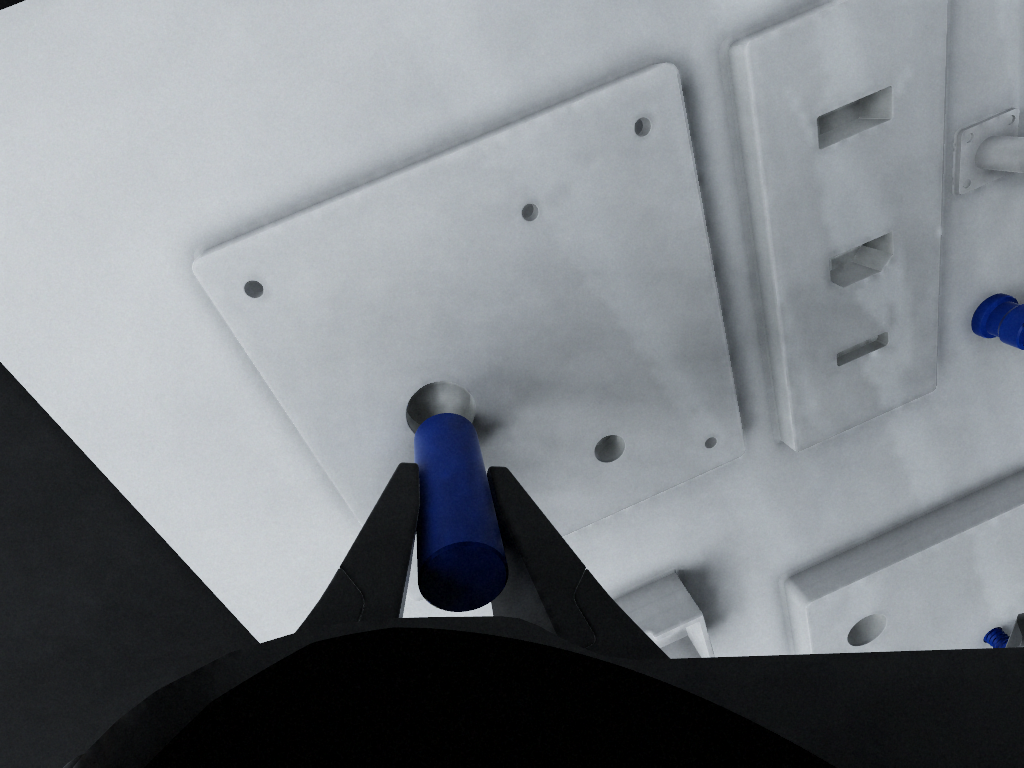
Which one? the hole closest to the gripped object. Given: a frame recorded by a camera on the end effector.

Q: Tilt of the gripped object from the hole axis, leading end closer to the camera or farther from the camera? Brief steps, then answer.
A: If it were straight, the gripped object would be seen about 32° from end-on
It's seen about 30° from end-on
Its tail end leans 32 - 30 = 2° closer to the camera, so its leading end points farther from the camera
Answer: farther
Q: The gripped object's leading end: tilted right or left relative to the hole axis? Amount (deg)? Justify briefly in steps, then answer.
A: Leading end at (446, 440)
30 mm back along its center line: (455, 513)
If it were straight, that would be at (463, 514)
The difference has a component of 7.8 px left
At about 4.9 px/mm, that's 7.8 / 4.9 = 1.6 mm
Its tail end leans asin(1.6 / 30) = 3° that way, so its leading end points right
Answer: right, 3°
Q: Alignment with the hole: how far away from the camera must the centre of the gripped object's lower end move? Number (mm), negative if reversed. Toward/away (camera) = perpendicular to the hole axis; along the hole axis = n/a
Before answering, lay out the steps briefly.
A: Leading end at (446, 440), hole at (441, 412)
Gap along the axis ≈ 2.3 mm
Pushed straight in, it lands at (444, 435)
Its miss has a component of 23.0 px farther from the camera
Scale that way ≈ 3.41 px/mm
Offset = 23.0 / 3.41 = 6.7 mm
Answer: -6.7
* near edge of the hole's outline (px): (434, 382)
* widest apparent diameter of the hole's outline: 69 px
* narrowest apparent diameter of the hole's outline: 60 px
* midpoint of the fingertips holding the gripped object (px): (444, 481)
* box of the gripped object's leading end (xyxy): [413, 412, 477, 467]
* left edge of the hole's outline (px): (407, 421)
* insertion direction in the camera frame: [-0.22, -0.43, 0.88]
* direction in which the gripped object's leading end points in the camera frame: [-0.17, -0.41, 0.90]
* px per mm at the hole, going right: 4.0
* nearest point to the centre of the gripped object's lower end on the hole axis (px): (442, 417)
